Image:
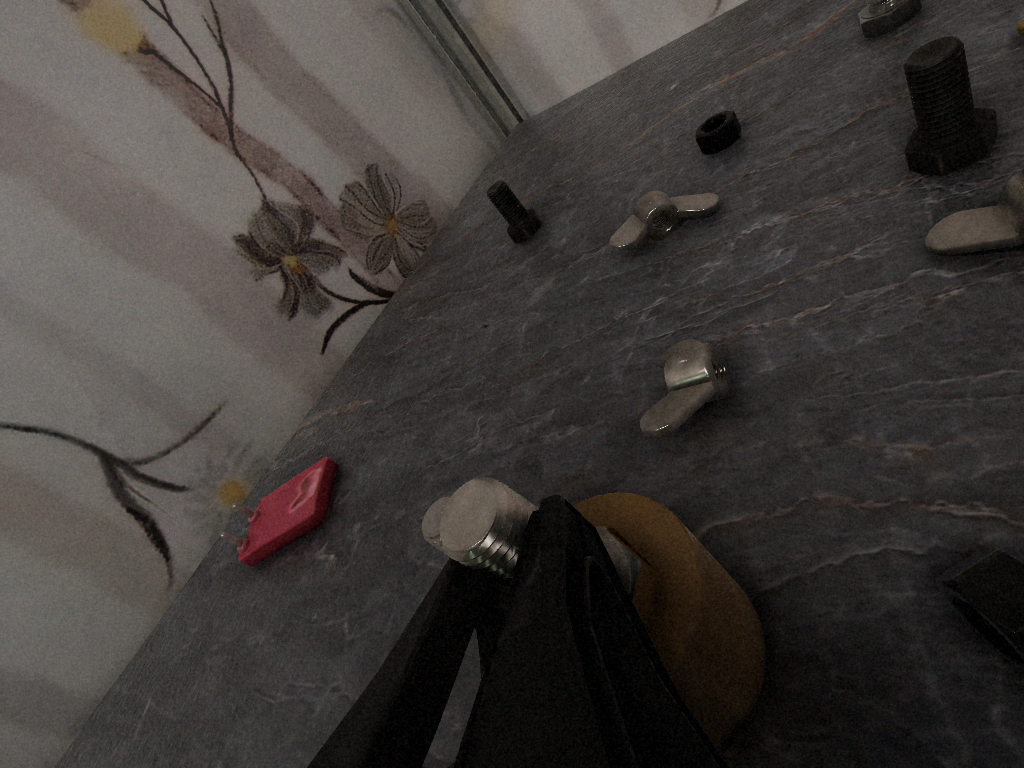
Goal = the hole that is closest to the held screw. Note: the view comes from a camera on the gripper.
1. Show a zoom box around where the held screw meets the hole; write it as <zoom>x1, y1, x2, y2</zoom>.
<zoom>450, 400, 770, 720</zoom>
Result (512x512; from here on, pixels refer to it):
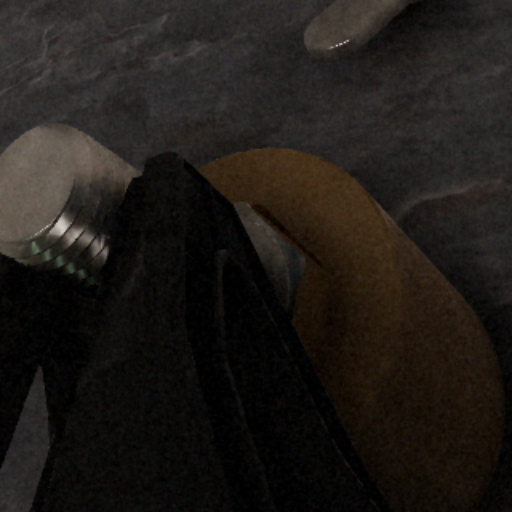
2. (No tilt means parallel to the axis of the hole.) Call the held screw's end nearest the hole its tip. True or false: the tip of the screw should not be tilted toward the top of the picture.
True
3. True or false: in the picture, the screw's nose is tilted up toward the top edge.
True
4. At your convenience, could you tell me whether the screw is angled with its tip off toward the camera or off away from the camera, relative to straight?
Away
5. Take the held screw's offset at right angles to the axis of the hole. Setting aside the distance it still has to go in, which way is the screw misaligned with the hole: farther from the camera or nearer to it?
Nearer
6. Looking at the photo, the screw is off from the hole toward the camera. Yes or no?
Yes
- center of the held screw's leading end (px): [250, 315]
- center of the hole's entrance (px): [230, 299]
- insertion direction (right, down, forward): [0.59, 0.61, 0.53]
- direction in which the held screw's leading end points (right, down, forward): [0.60, 0.53, 0.60]
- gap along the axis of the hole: 1.3 mm
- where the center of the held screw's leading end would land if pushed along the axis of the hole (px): [254, 319]
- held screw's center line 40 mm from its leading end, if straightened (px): [82, 182]
